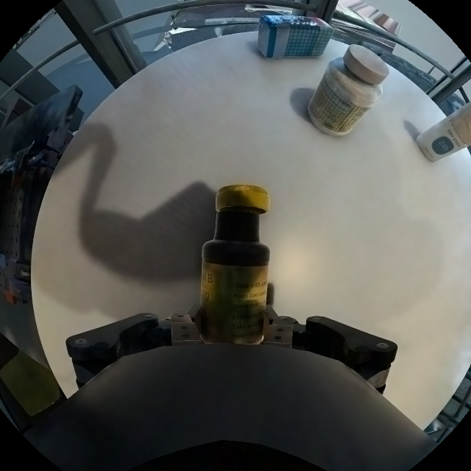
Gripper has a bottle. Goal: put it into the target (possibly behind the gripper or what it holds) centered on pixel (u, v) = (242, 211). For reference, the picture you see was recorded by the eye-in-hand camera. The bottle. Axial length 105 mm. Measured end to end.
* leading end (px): (238, 214)
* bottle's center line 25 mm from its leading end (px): (236, 248)
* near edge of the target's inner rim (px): (242, 206)
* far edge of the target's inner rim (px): (242, 215)
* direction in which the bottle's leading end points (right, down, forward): [0.06, -1.00, 0.04]
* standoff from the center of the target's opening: 0.4 cm
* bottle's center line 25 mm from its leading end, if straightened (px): (237, 248)
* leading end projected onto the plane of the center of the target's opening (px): (238, 209)
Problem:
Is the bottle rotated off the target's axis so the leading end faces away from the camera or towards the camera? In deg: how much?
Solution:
1 degree towards
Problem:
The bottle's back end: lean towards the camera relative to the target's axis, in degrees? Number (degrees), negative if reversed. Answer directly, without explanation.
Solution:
-1
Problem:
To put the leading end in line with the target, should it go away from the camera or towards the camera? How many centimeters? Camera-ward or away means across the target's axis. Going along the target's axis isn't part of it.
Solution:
Can't tell exactly from this view: probably between 0.2 cm towards and 1.5 cm away. A closer look or another angle would help.
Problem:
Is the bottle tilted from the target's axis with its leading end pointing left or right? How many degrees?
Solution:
1 degree right
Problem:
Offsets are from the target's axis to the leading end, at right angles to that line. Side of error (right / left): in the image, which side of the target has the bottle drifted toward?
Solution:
Left
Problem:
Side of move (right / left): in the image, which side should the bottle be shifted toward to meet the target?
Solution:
Right
